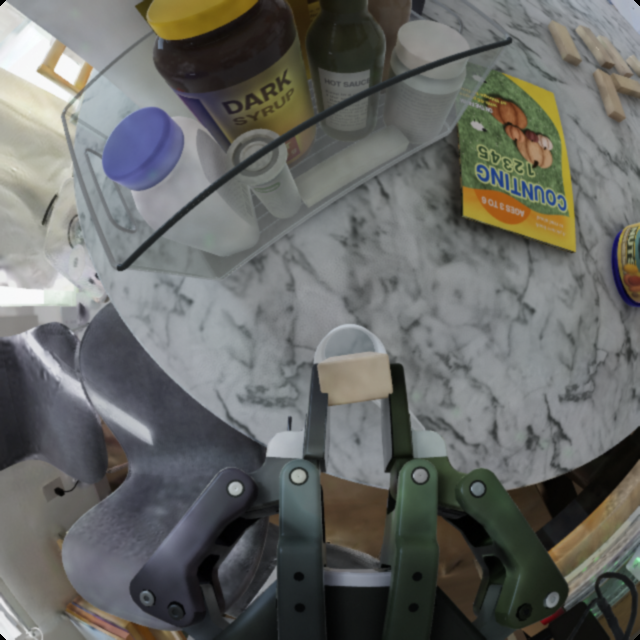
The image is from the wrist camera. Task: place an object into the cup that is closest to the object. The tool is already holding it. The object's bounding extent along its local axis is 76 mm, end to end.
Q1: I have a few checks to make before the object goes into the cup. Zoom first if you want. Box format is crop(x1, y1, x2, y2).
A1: crop(270, 290, 450, 470)
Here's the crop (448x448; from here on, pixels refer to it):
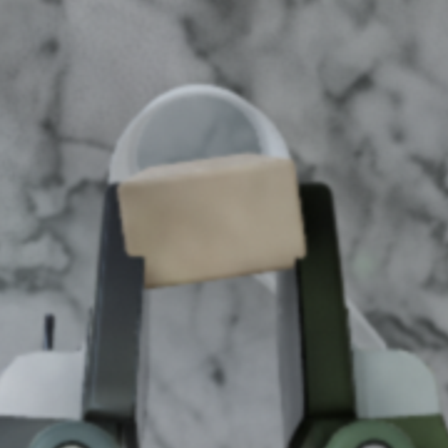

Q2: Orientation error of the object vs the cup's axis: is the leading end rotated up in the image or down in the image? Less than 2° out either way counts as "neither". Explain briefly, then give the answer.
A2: Leading end at [203, 192]
50 mm back along its center line: [208, 210]
If it were straight, that would be at [208, 248]
The difference has a component of 37.2 px up in the image
At about 5.64 px/mm, that's 37.2 / 5.64 = 6.6 mm
Its rear end leans asin(6.6 / 50) = 8° that way, so its leading end points down in the image
Answer: Down

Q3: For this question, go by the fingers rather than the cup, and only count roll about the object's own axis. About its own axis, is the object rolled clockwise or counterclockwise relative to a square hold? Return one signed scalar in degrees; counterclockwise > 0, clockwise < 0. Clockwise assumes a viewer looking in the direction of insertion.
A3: 9

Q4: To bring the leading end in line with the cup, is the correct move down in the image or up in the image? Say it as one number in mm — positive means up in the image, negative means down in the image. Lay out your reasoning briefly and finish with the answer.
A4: Leading end at [203, 192], cup at [201, 183]
Gap along the axis ≈ 13.8 mm
Pushed straight in, it lands at [202, 181]
Its miss has a component of 1.5 px up in the image
Scale that way ≈ 3.87 px/mm
Offset = 1.5 / 3.87 = 0.4 mm
Answer: -0.4

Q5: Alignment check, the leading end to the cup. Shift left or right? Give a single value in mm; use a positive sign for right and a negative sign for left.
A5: -0.2

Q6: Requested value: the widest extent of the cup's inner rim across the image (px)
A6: 176

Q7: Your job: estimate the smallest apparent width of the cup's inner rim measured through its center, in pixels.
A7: 171

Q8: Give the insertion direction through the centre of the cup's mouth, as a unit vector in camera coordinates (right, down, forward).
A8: [0.08, -0.04, 1.00]
